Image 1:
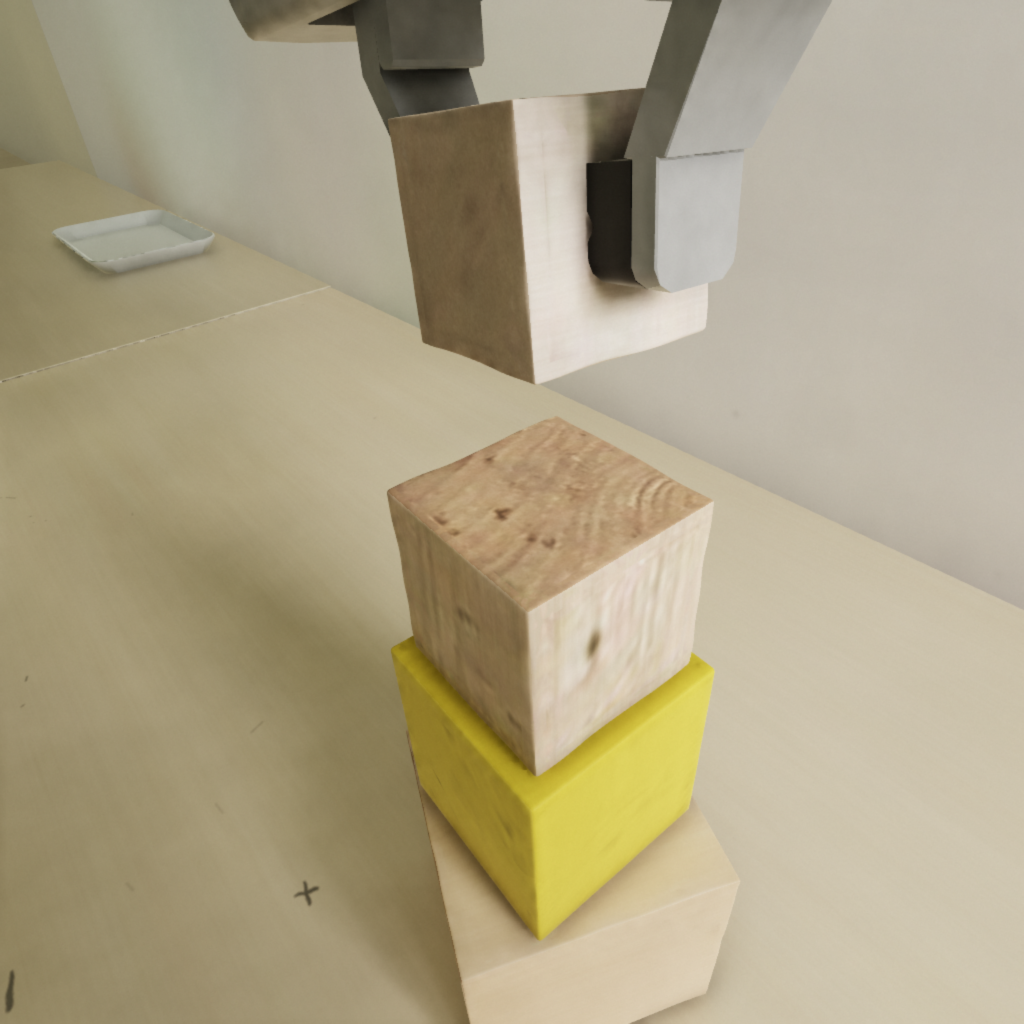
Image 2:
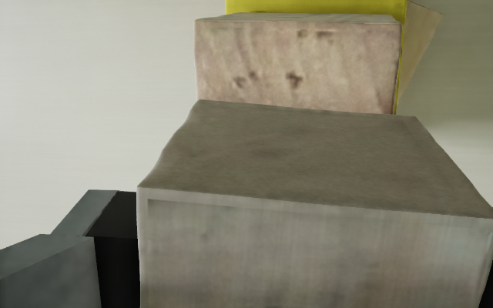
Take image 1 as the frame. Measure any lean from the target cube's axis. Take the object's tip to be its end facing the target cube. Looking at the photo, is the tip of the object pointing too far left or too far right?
It's pointing too far right.
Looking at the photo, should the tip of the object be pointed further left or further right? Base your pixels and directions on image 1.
It should be pointed further left.
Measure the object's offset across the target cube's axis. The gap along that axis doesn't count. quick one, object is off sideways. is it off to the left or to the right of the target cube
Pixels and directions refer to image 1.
to the right
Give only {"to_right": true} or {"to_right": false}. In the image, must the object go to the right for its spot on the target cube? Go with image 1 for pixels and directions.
{"to_right": false}
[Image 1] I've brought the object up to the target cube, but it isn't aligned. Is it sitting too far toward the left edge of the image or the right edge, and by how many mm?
The right edge, 3.2 mm
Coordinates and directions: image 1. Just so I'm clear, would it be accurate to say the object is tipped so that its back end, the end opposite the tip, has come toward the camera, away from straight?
No
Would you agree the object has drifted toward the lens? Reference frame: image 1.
No
